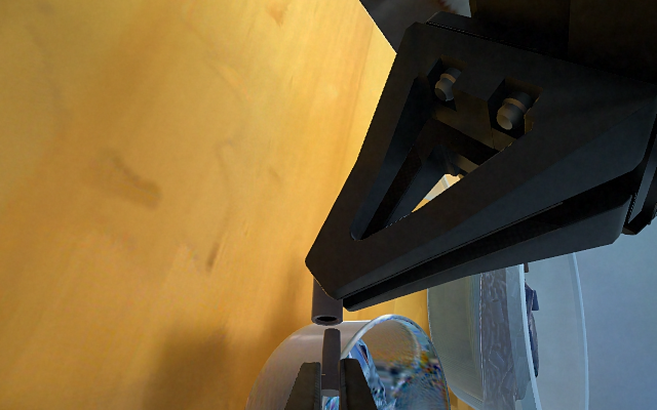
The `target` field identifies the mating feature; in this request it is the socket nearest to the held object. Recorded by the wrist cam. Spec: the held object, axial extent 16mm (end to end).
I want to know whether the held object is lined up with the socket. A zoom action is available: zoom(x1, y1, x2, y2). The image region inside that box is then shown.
zoom(250, 270, 390, 410)
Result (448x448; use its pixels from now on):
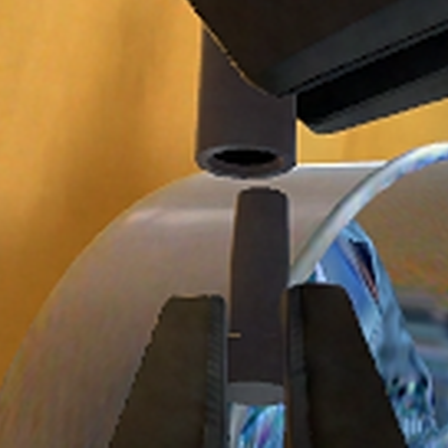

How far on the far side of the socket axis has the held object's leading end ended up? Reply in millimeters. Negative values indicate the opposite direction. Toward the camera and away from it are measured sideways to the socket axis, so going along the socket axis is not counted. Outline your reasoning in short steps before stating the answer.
Leading end at [262, 197], socket at [245, 161]
Gap along the axis ≈ 0.9 mm
Pushed straight in, it lands at [262, 187]
Its miss has a component of 24.6 px away from the camera
Scale that way ≈ 4.06 px/mm
Offset = 24.6 / 4.06 = 6.1 mm
Answer: 6.1

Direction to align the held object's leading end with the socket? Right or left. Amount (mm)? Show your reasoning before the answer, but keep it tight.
Leading end at [262, 197], socket at [245, 161]
Gap along the axis ≈ 0.9 mm
Pushed straight in, it lands at [262, 187]
Its miss has a component of 18.2 px right
Scale that way ≈ 11.65 px/mm
Offset = 18.2 / 11.65 = 1.6 mm
Answer: 1.6 mm left

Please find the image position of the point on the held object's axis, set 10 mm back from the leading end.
[257, 315]

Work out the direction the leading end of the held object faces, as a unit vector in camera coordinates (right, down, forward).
[0.05, -0.74, 0.67]

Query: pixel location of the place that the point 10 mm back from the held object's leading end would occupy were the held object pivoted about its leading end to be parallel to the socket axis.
[257, 318]
